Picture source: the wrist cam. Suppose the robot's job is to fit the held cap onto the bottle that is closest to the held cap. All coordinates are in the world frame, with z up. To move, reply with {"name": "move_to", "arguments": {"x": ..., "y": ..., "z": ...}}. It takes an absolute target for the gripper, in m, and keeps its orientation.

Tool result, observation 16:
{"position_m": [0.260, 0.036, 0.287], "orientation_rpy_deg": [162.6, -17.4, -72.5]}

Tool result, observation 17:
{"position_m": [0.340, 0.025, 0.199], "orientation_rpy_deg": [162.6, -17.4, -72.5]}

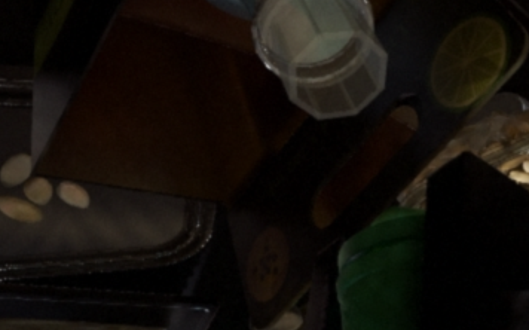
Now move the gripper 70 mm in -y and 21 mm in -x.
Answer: {"name": "move_to", "arguments": {"x": 0.319, "y": -0.045, "z": 0.199}}
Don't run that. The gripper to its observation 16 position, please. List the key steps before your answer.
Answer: Now at [0.340, 0.025, 0.199]
Move by [-0.080, 0.011, 0.088]
x: 0.340 - 0.080 = 0.260
y: 0.025 + 0.011 = 0.036
z: 0.199 + 0.088 = 0.287
So: {"name": "move_to", "arguments": {"x": 0.260, "y": 0.036, "z": 0.287}}
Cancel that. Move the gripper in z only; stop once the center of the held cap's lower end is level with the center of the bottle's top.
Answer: {"name": "move_to", "arguments": {"x": 0.340, "y": 0.025, "z": 0.160}}
